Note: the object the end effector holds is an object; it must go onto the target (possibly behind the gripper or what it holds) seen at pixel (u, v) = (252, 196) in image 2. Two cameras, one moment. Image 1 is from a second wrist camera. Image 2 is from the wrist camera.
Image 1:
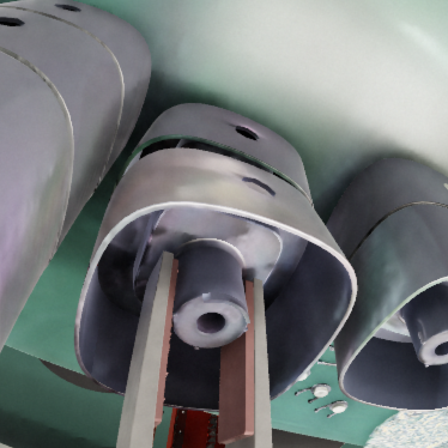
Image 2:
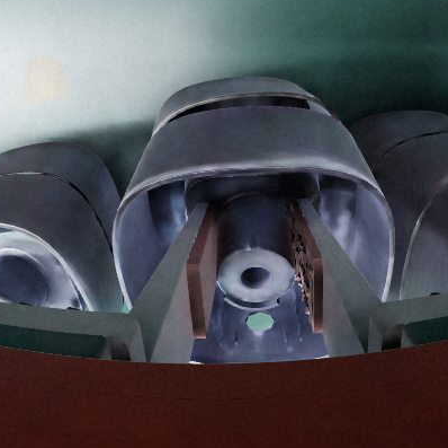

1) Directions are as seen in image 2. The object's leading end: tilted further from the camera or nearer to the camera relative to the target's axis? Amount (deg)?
nearer, 6 deg
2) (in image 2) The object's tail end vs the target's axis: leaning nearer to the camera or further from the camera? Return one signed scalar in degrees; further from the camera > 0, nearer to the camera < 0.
6
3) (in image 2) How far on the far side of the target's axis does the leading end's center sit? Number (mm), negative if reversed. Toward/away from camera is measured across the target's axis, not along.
-0.5
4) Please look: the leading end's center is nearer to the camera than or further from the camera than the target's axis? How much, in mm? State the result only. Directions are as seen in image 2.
nearer, 0.5 mm
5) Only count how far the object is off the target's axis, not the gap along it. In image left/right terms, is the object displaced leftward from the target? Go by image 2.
Yes
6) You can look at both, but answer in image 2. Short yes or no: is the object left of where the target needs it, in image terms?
Yes
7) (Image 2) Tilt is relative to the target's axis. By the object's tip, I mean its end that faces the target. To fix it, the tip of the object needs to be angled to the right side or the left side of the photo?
It needs to be angled to the left side.
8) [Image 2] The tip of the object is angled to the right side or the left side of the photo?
It is angled to the right side.
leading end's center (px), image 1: [202, 255]
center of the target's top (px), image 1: [201, 238]
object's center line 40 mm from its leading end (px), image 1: [211, 328]
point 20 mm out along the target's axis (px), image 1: [195, 270]
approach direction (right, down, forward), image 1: [0.07, -0.67, 0.74]
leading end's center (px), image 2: [253, 208]
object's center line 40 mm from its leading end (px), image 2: [256, 283]
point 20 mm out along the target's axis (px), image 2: [261, 219]
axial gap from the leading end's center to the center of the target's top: 10.1 mm
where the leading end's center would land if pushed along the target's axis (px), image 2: [249, 196]
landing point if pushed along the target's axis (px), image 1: [205, 239]
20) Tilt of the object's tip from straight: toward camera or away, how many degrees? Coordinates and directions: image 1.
Away, 6°
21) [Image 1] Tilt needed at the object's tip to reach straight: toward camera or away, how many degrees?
Toward, 6°
